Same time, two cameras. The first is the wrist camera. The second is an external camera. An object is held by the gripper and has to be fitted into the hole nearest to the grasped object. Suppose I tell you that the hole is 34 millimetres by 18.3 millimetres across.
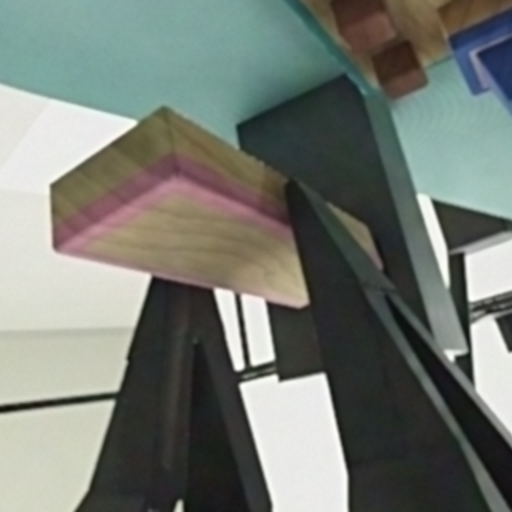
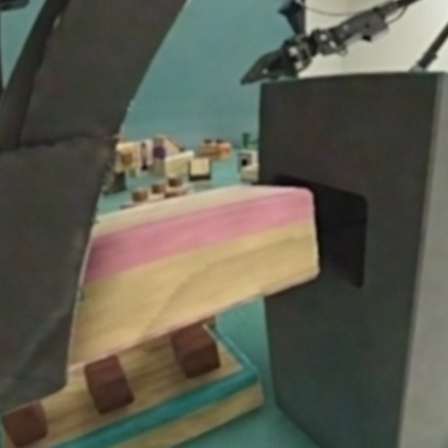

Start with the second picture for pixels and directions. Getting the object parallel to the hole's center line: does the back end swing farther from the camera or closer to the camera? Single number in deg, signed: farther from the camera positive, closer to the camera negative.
0
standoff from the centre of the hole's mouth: 8 mm
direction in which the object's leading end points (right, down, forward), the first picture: [0.53, 0.31, 0.79]
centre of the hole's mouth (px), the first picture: (336, 269)

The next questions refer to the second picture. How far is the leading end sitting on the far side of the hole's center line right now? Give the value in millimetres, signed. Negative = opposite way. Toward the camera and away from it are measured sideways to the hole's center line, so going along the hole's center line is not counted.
2

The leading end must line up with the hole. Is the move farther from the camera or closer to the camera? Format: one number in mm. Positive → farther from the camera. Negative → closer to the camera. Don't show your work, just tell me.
-2
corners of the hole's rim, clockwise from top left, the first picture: (287, 257), (376, 228), (391, 282), (297, 308)

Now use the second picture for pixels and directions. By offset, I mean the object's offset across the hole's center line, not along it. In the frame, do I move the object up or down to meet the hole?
down

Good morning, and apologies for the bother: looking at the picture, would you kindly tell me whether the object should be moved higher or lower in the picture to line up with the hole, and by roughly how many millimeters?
Lower, by 2 mm

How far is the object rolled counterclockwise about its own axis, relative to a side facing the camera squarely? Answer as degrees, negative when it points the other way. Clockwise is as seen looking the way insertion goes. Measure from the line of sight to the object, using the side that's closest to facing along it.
-13

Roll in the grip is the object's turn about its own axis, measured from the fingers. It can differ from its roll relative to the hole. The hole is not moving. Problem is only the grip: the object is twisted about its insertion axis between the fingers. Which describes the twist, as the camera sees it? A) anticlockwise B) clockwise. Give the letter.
A

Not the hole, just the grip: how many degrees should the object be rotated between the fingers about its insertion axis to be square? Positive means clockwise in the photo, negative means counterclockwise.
7°
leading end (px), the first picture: (332, 266)
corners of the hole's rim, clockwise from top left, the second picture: (272, 171), (368, 197), (363, 291), (273, 243)
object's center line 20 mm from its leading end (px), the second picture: (181, 248)
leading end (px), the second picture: (273, 224)
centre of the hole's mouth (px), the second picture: (311, 224)
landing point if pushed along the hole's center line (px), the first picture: (342, 270)

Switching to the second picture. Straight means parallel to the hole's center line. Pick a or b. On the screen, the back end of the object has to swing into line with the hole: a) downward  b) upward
b

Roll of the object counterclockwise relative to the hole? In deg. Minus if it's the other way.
7

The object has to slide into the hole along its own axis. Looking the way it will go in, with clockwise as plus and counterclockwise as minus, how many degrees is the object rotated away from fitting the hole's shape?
-7°
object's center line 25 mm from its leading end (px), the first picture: (294, 252)
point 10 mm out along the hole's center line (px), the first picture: (323, 265)
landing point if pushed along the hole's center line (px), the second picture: (306, 217)
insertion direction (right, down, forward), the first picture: [0.52, 0.29, 0.80]

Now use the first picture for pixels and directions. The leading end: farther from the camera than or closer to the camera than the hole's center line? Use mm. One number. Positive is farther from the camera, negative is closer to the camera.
-2

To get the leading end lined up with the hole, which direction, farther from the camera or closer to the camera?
farther
